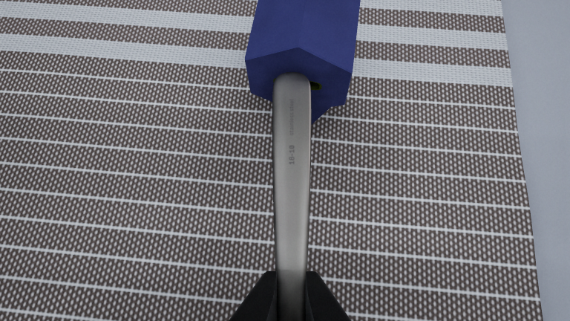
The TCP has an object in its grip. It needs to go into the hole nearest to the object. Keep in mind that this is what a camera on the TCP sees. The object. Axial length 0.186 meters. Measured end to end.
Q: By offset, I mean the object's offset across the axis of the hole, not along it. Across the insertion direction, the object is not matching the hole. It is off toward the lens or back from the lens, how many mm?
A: Toward the lens, 7 mm.
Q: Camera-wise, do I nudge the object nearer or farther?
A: farther
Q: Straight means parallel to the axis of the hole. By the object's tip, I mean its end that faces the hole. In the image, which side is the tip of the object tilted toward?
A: Left
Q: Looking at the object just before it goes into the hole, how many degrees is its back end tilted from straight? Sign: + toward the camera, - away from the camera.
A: +4°
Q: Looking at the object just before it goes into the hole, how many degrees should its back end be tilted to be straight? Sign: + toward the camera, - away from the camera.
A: -4°
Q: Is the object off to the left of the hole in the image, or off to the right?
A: It's off to the left.
